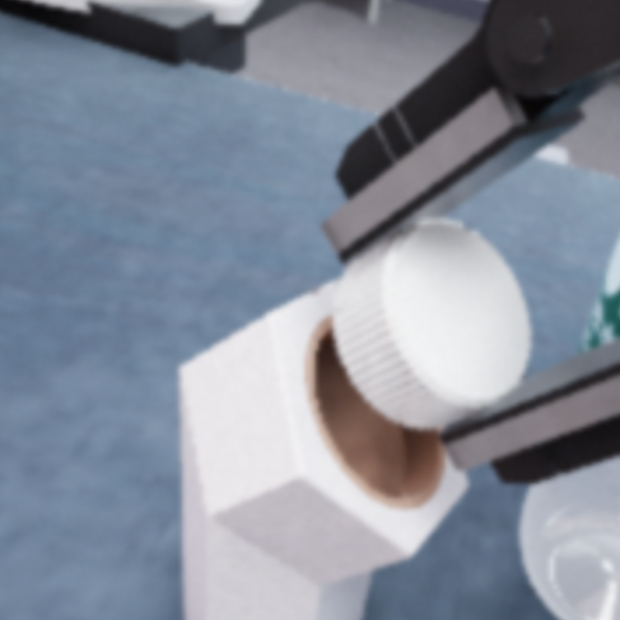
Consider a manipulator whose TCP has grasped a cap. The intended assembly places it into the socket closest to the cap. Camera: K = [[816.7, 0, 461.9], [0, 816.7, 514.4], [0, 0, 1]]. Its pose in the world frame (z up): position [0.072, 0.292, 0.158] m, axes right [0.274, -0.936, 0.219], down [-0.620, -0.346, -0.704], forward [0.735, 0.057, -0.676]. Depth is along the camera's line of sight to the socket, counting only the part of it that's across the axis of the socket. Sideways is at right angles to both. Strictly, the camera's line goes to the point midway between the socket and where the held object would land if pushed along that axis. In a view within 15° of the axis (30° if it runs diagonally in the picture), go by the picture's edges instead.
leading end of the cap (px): (411, 339)
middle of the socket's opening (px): (381, 410)
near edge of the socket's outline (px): (330, 437)
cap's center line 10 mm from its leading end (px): (449, 319)
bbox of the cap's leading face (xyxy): [332, 249, 479, 429]
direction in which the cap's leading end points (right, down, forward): [-0.65, 0.15, 0.74]
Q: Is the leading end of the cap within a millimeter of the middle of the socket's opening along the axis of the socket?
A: no
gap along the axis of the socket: 11.8 mm
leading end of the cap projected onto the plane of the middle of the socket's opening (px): (359, 365)
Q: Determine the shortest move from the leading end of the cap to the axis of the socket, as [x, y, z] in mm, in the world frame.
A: [-2.4, -6.0, -5.7]
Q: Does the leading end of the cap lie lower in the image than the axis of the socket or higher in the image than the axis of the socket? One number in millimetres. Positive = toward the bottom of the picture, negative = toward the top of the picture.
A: -8.6
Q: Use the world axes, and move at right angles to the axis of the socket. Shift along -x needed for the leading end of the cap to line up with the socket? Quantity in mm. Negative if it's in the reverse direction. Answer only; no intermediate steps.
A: 2.4
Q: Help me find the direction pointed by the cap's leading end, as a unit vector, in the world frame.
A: [0.27, 0.60, -0.75]
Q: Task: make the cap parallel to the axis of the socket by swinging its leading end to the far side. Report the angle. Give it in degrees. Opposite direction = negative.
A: -16
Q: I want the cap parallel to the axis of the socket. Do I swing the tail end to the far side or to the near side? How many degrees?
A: 16° to the far side
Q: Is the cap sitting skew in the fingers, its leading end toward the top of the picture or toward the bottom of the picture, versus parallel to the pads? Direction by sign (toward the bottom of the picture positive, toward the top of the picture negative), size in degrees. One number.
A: -1
